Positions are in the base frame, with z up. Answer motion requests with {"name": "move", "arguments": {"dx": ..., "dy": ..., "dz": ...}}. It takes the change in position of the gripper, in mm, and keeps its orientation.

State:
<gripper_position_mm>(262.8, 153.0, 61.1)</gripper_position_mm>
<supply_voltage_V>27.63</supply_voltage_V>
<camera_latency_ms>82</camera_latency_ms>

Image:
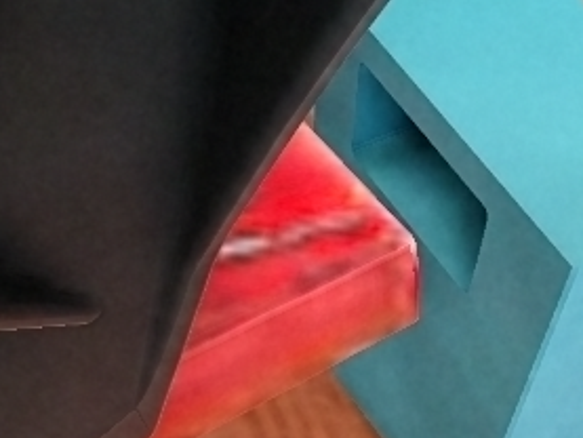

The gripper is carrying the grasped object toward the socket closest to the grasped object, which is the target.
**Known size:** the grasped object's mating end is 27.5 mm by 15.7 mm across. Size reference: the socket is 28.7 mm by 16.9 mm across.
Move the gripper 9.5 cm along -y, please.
{"name": "move", "arguments": {"dx": 0.0, "dy": -95.0, "dz": 0.0}}
